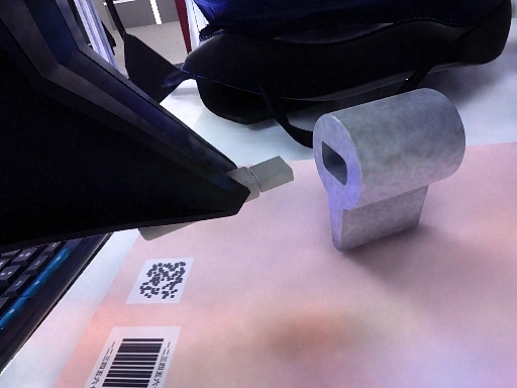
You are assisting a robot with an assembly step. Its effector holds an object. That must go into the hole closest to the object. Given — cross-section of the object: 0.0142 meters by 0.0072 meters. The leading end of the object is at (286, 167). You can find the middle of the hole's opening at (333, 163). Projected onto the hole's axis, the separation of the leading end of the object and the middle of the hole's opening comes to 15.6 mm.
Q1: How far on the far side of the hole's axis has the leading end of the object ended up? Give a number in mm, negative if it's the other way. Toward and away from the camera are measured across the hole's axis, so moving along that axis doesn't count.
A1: 2.8
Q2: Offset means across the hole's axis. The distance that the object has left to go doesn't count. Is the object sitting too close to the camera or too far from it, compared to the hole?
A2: Too far
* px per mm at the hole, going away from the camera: 1.2
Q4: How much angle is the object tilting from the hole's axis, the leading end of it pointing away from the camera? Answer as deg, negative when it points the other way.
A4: -2
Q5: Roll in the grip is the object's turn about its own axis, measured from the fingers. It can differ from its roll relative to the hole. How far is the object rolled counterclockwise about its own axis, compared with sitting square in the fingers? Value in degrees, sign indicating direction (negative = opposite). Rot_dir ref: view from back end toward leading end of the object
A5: -1
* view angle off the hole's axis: 66°
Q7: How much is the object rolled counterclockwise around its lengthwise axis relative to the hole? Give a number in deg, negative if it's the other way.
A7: 2
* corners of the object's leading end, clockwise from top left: (279, 154), (292, 168), (295, 180), (281, 165)
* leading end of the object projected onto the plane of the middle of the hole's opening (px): (327, 155)
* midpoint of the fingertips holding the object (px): (232, 190)
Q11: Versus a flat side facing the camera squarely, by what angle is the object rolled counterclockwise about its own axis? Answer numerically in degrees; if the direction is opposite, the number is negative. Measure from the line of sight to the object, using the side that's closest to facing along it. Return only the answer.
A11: -31
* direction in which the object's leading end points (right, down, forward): [0.92, -0.37, 0.14]
